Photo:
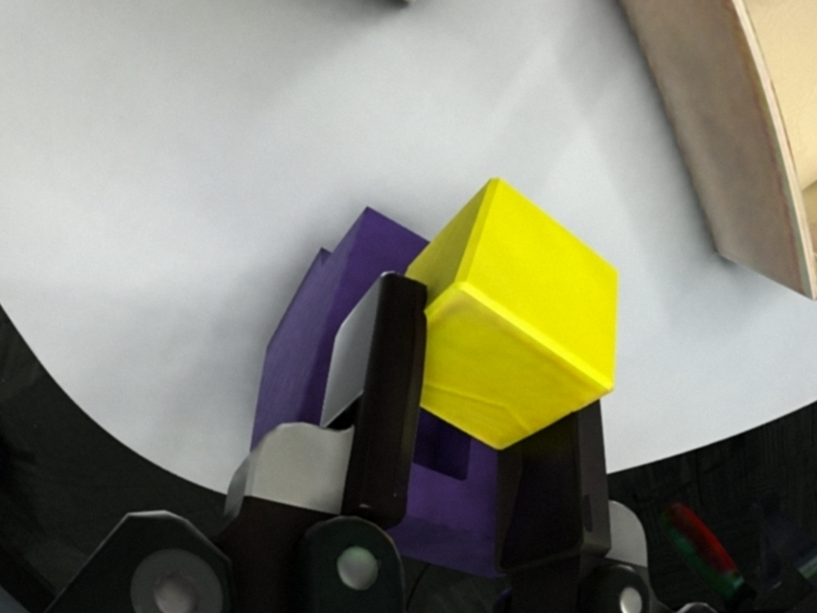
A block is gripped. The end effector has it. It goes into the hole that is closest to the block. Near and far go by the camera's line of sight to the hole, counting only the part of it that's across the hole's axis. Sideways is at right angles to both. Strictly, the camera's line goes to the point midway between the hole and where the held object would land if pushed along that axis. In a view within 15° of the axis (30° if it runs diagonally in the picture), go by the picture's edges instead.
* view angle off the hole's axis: 38.6 deg
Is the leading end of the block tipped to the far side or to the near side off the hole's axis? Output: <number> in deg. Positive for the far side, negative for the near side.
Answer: +0.1
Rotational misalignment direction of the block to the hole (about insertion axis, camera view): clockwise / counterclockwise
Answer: clockwise
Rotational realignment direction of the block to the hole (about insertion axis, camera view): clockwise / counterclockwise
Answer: counterclockwise
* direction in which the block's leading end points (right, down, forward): [-0.60, 0.45, 0.66]
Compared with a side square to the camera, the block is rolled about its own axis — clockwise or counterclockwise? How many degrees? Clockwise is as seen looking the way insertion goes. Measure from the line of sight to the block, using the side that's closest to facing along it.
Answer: counterclockwise, 27.1 deg
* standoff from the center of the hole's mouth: 19 mm
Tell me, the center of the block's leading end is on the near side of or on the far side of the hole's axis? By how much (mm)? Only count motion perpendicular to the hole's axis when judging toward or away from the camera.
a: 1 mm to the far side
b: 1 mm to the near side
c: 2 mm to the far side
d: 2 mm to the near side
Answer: d
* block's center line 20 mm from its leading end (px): [516, 306]
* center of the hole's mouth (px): [414, 398]
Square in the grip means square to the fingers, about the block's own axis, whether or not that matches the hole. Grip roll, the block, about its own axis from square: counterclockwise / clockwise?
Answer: clockwise
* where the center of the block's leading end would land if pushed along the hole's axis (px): [401, 395]
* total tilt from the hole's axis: 0.4 deg
